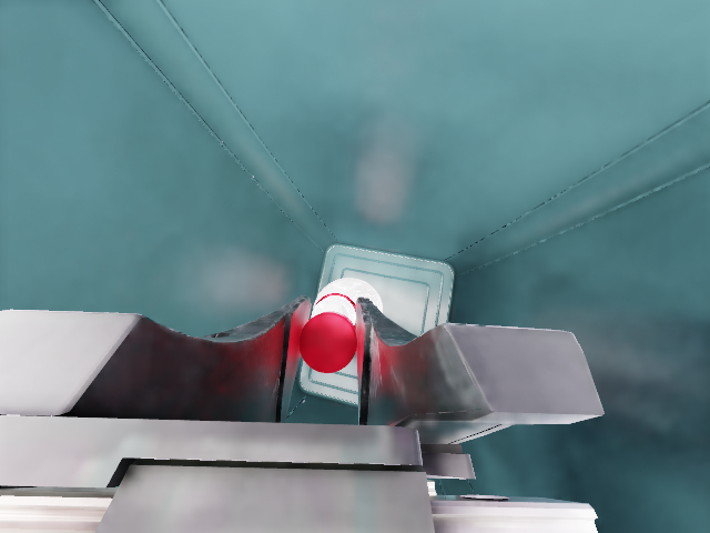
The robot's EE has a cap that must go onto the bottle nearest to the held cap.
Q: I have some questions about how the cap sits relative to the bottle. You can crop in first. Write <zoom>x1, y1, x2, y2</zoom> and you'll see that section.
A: <zoom>250, 280, 370, 400</zoom>
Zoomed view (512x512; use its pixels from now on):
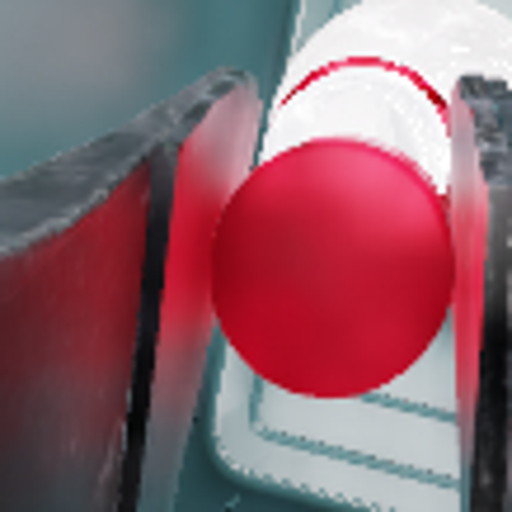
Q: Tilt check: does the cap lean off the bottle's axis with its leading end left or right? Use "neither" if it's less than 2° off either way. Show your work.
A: Leading end at [341, 251]
10 mm back along its center line: [334, 263]
If it were straight, that would be at [324, 265]
The difference has a component of 9.5 px right
At about 7.69 px/mm, that's 9.5 / 7.69 = 1.2 mm
Its tail end leans asin(1.2 / 10) = 7° that way, so its leading end points left
Answer: left
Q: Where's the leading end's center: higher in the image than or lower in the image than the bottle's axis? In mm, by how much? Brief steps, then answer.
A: Leading end at [341, 251], bottle at [343, 165]
Gap along the axis ≈ 3.8 mm
Pushed straight on, it lands at [347, 246]
Its miss has a component of 80.7 px down in the image
Scale that way ≈ 7.28 px/mm
Offset = 80.7 / 7.28 = 11.1 mm
Answer: lower, 11.1 mm
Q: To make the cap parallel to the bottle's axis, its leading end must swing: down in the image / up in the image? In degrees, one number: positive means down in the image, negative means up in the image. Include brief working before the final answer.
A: Leading end at [341, 251]
10 mm back along its center line: [334, 263]
If it were straight, that would be at [324, 265]
The difference has a component of 1.8 px up in the image
At about 8.23 px/mm, that's 1.8 / 8.23 = 0.2 mm
Its tail end leans asin(0.2 / 10) = 1° that way, so its leading end points down in the image
Answer: -1
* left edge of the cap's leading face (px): [226, 251]
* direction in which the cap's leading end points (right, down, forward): [-0.01, 0.17, 0.99]
